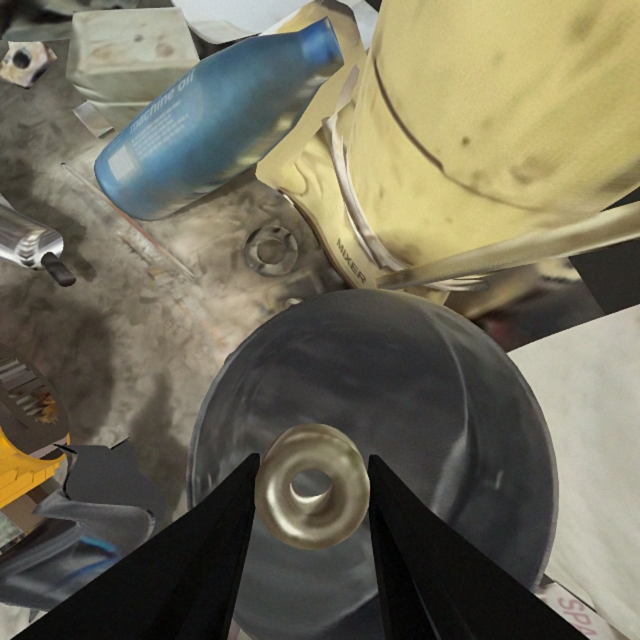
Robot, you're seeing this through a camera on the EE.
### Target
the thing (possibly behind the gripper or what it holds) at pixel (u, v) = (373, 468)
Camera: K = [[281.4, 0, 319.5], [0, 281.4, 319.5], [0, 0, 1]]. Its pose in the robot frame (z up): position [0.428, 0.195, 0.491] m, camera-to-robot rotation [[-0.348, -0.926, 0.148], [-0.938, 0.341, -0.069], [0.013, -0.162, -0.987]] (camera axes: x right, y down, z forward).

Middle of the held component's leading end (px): (312, 475)
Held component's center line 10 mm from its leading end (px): (312, 492)
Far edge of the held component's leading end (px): (326, 526)
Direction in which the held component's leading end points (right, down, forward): [-0.01, -0.01, 1.00]
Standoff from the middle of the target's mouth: 12.3 mm
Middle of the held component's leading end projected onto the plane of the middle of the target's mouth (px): (313, 464)
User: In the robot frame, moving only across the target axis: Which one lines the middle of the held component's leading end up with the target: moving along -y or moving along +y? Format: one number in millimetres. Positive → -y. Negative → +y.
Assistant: 23.2
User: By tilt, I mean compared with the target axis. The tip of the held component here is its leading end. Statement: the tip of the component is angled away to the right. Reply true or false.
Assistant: true
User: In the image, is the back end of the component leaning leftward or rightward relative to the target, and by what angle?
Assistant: Leftward, 3°
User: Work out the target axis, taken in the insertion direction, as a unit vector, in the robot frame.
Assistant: [0.00, 0.00, -1.00]
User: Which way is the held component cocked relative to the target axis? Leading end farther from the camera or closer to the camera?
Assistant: Closer
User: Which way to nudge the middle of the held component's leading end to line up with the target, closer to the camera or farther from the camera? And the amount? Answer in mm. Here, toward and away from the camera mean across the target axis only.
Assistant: 8.2 mm farther
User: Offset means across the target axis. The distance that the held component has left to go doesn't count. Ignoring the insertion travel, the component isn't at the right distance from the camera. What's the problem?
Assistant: It's too close to the camera.
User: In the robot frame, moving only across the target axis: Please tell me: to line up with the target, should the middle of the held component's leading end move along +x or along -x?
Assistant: -x
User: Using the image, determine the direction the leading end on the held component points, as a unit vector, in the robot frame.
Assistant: [0.16, -0.07, -0.98]
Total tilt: 10 degrees
